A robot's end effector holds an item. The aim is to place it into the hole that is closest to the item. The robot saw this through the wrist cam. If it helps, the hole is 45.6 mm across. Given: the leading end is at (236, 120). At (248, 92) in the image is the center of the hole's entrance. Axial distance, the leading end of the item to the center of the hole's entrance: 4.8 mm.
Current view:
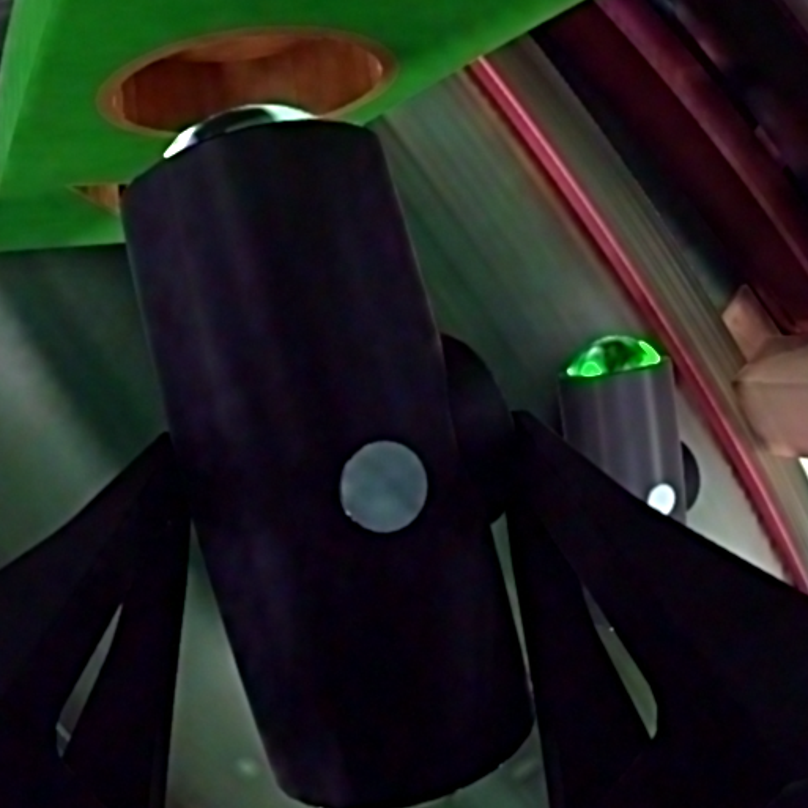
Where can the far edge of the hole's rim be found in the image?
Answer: (251, 130)
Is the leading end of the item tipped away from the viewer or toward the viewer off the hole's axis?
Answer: away
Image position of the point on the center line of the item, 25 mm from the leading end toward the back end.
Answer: (271, 261)
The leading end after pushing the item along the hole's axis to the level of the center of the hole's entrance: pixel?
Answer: (233, 93)
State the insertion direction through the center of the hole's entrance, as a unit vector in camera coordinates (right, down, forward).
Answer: [-0.14, -0.99, 0.07]
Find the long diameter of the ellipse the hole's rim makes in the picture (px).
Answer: 269
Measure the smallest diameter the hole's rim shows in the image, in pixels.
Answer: 93
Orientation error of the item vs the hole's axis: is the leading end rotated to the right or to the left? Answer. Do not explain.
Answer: left
